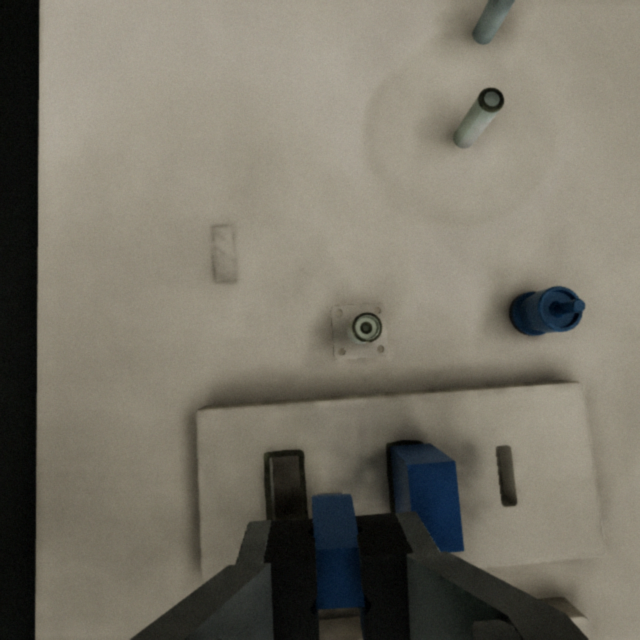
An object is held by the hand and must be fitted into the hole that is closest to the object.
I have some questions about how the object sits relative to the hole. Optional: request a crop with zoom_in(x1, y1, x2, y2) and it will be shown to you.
zoom_in(240, 400, 480, 640)
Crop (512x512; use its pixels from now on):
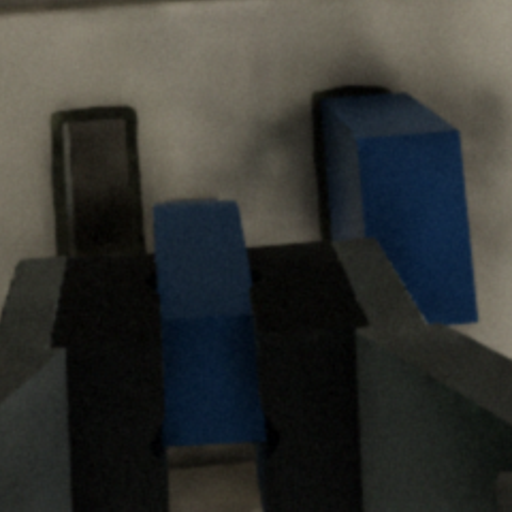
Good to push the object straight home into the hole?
Not yet. Tilt the object's tail end 9 degrees farther from the camera, pivoting on its leading end. Shift the object 12 mm left and 6 mm closer to the camera. Then guide it straight in.
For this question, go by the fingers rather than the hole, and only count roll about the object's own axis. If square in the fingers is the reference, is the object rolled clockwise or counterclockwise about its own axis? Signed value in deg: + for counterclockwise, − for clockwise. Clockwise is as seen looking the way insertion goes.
0
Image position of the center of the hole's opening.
(97, 198)
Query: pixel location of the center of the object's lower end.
(195, 281)
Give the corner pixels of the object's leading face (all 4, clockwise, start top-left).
(165, 199), (217, 196), (226, 368), (171, 371)
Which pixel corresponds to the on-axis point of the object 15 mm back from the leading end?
(203, 328)
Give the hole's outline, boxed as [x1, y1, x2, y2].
[61, 117, 134, 282]
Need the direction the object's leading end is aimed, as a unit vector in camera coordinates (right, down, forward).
[-0.02, 0.25, 0.97]
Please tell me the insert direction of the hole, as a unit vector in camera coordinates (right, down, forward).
[-0.04, 0.10, 0.99]
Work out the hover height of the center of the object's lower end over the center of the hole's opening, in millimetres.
10
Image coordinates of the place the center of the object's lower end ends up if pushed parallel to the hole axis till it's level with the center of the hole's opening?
(190, 246)
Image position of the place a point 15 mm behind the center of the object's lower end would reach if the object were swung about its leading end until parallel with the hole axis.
(205, 353)
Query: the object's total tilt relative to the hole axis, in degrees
9
